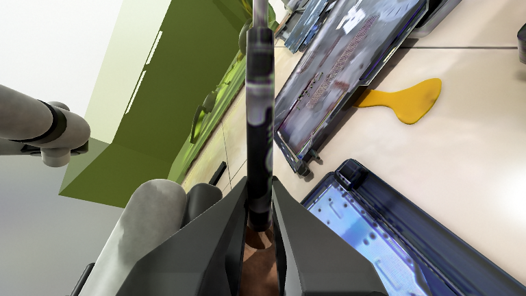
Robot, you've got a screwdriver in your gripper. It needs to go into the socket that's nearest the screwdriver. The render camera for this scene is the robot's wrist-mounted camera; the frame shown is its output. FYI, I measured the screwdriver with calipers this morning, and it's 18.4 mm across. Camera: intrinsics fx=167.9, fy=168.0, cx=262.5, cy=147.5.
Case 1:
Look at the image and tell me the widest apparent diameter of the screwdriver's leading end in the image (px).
24 px
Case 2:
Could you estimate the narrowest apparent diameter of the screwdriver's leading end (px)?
20 px
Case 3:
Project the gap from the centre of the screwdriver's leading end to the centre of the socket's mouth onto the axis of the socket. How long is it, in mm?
8.2 mm
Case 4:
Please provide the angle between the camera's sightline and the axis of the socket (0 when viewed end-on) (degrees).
46.3°
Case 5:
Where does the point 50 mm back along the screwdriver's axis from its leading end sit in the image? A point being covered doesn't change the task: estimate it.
[259, 163]
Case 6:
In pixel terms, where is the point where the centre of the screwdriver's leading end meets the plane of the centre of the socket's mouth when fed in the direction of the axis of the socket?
[257, 231]
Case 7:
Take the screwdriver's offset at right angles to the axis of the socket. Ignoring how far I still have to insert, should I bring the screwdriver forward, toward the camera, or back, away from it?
I should bring it forward.
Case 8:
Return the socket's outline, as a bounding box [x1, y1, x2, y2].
[242, 223, 273, 249]
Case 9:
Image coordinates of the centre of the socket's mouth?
[258, 235]
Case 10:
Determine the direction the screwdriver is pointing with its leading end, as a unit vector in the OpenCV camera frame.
[-0.01, 0.91, 0.42]
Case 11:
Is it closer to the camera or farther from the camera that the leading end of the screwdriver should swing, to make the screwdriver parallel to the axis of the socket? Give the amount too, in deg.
Closer, 9.3°
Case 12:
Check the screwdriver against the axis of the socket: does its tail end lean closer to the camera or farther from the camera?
Closer
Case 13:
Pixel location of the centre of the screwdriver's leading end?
[259, 222]
